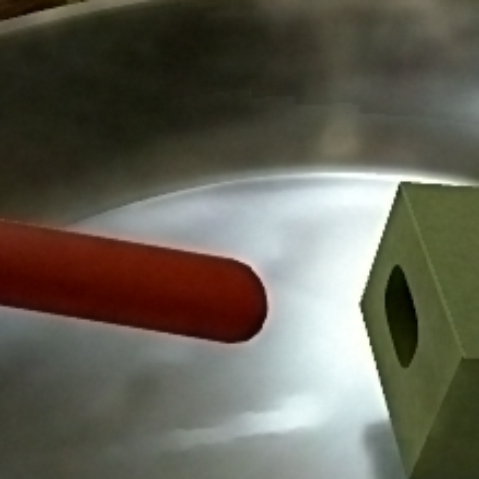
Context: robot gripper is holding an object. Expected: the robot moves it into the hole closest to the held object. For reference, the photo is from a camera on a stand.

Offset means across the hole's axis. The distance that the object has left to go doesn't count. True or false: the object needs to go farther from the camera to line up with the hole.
True
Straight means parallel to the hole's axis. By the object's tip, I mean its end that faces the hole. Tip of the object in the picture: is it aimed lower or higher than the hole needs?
lower
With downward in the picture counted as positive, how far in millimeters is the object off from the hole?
-1.1 mm
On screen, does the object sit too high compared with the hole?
Yes
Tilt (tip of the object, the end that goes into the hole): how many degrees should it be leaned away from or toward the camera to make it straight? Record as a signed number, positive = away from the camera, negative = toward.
-6.5°
